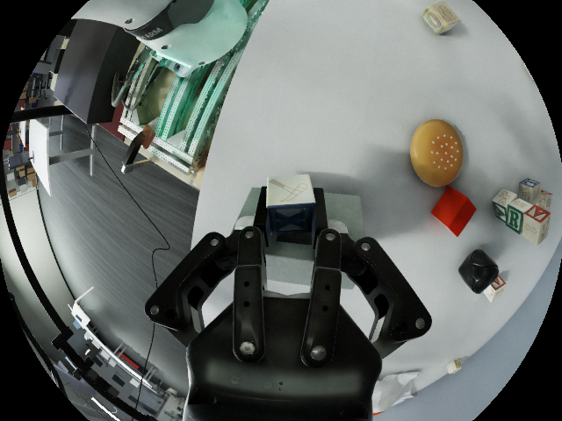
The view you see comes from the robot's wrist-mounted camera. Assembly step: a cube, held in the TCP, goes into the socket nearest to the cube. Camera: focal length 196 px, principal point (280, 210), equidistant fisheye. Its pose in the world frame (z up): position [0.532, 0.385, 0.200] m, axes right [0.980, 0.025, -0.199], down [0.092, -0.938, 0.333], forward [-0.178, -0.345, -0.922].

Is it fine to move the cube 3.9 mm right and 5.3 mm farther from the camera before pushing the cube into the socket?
Not yet. That move goes the wrong way. Roll the cube 13° clockwise, as seen from its rear end. Move the cube 3.9 mm right and 5.3 mm closer to the camera. Then slide it straight in.
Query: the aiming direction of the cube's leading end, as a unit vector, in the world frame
[-0.01, -0.90, -0.44]
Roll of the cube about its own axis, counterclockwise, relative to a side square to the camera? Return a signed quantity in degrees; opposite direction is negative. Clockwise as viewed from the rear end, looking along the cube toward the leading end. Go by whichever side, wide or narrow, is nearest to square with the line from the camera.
+3
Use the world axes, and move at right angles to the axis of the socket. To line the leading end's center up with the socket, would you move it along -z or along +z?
+z
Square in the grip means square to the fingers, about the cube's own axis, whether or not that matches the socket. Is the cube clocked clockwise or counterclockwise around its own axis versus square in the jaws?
counterclockwise
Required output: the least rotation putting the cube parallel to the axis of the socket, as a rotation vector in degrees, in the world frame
[0, 0, 1]
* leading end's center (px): (290, 218)
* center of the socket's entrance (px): (296, 225)
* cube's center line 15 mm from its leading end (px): (290, 204)
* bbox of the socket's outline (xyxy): [270, 207, 318, 245]
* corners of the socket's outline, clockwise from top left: (279, 207), (318, 211), (315, 245), (270, 240)
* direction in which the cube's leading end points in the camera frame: [0.05, 0.69, 0.72]
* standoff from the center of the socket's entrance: 1.9 mm
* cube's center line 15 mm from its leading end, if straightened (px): (290, 203)
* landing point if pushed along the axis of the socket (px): (290, 220)
